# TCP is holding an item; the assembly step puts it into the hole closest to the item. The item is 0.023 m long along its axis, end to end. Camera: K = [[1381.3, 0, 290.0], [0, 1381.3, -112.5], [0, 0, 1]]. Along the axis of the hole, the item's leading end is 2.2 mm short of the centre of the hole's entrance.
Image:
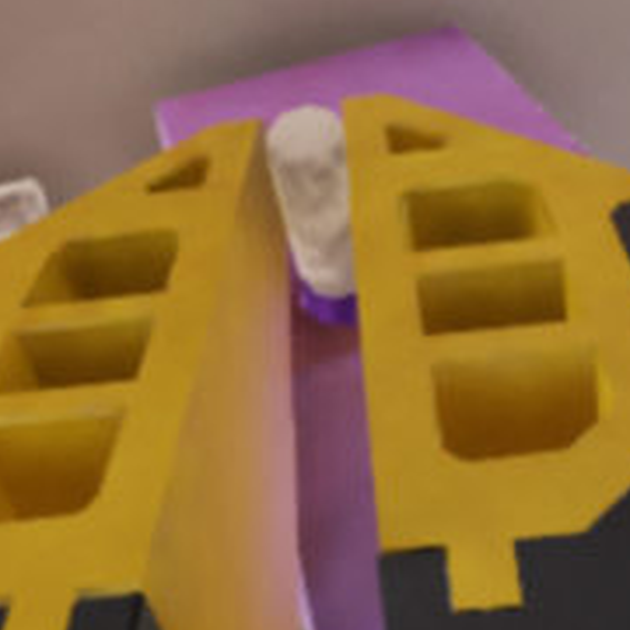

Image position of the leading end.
[337, 269]
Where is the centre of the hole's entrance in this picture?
[357, 288]
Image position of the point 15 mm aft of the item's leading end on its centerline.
[317, 183]
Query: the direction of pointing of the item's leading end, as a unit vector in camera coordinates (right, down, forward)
[0.16, 0.74, 0.66]
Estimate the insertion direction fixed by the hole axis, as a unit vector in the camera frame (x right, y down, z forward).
[0.16, 0.94, 0.31]
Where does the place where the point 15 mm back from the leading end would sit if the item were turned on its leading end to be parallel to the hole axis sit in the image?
[316, 143]
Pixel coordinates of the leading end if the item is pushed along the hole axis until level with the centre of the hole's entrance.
[341, 287]
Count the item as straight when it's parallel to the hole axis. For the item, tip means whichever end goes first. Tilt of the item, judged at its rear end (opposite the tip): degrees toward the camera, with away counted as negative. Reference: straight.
23°
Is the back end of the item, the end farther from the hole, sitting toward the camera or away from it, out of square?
Toward the camera
